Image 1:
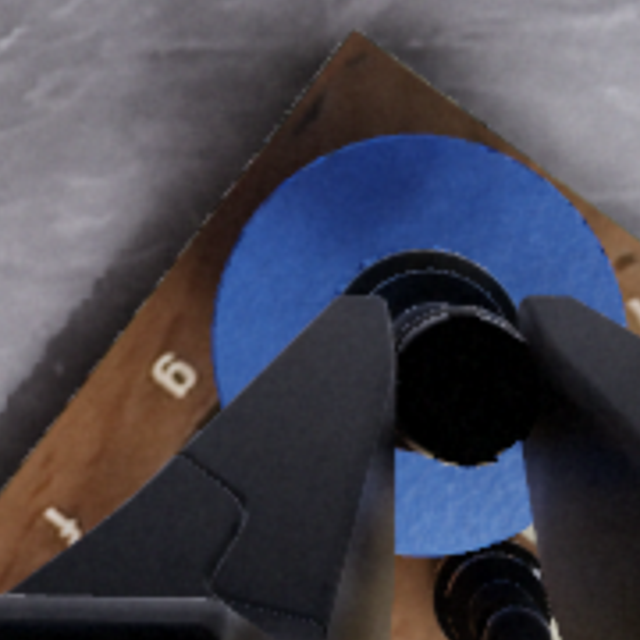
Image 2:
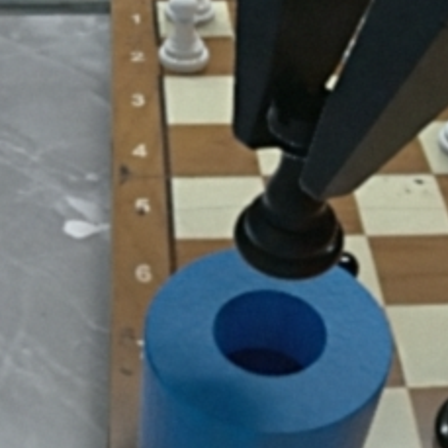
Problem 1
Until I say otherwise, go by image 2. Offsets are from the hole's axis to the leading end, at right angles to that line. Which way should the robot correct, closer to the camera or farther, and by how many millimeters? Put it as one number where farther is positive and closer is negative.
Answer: +3.0 mm
